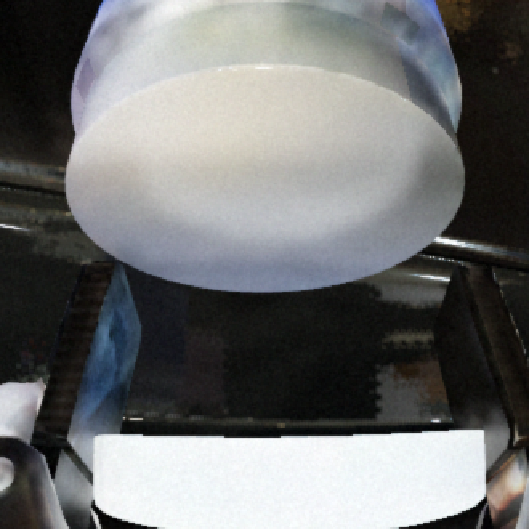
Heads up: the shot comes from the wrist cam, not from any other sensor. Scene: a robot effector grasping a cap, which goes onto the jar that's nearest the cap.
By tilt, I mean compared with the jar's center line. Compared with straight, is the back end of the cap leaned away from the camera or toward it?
Away from the camera
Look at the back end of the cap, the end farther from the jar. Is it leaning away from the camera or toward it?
Away
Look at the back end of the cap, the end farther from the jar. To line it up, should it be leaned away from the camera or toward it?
Toward it
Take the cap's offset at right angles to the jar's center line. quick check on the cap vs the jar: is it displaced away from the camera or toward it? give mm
away from the camera, 25.4 mm
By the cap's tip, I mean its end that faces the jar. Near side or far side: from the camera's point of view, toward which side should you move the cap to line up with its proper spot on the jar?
Near side
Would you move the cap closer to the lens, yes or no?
Yes
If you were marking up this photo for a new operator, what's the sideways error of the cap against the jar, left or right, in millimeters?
Right, 2.9 mm
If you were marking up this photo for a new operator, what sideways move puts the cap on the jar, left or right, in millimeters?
Left, 2.9 mm
